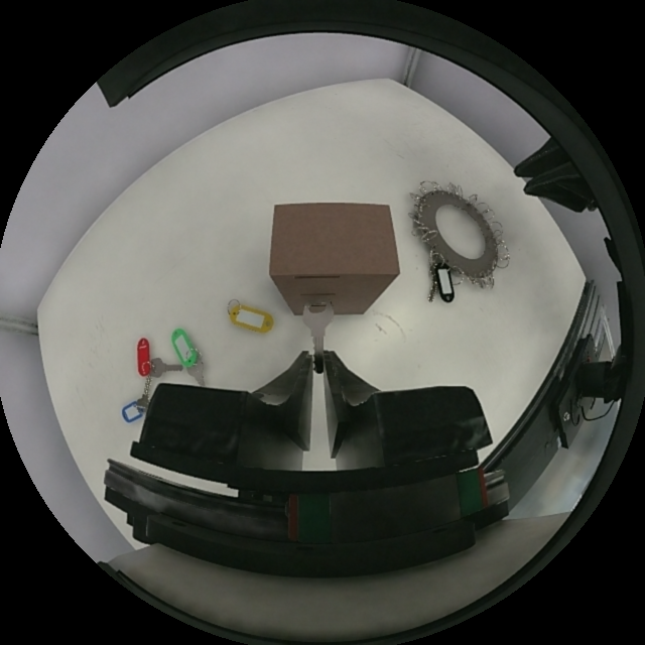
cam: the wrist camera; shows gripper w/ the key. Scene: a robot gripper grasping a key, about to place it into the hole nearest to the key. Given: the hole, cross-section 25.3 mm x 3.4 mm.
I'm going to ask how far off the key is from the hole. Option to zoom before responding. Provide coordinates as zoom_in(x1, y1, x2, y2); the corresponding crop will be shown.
zoom_in(240, 270, 370, 400)
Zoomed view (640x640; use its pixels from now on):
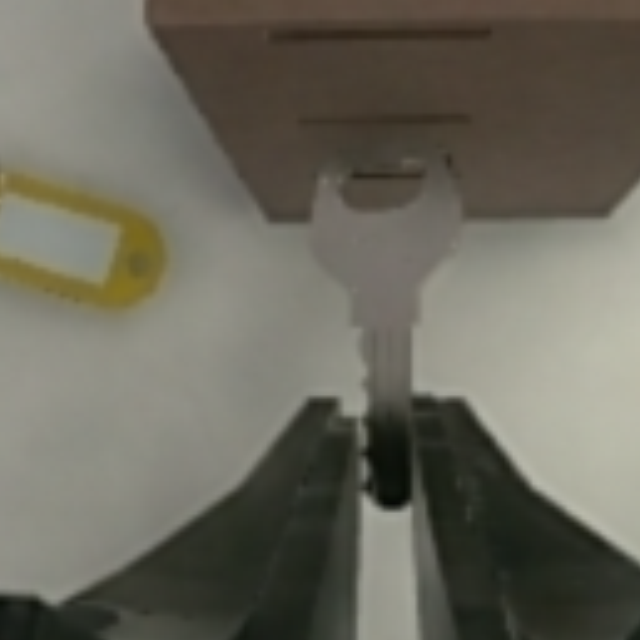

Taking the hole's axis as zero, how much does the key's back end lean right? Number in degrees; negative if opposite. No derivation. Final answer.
0

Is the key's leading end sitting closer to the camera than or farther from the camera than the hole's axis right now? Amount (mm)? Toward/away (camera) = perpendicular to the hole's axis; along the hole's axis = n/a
Unclear from this view: somewhere between 5 mm closer and 6 mm farther. I'd look again from closer, or from another side.

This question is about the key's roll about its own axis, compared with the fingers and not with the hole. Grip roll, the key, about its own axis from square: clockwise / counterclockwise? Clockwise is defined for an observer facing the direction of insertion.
counterclockwise

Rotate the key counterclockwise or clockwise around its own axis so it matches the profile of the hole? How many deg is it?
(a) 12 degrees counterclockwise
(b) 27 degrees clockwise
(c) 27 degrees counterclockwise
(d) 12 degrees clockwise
b

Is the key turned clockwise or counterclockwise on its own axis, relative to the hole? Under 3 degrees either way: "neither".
counterclockwise

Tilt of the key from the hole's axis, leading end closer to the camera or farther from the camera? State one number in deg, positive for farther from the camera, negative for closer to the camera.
-1

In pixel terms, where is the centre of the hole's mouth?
(382, 119)

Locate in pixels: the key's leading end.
(383, 145)

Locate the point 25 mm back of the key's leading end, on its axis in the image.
(385, 322)

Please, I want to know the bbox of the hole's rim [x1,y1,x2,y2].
[293, 115, 471, 124]

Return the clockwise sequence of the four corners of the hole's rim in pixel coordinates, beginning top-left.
(293, 118), (471, 115), (470, 121), (295, 124)

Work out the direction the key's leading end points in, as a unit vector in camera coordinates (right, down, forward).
[-0.01, -0.99, 0.15]

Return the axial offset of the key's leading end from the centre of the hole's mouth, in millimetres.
4

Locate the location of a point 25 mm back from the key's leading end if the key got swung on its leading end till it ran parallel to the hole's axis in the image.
(385, 321)
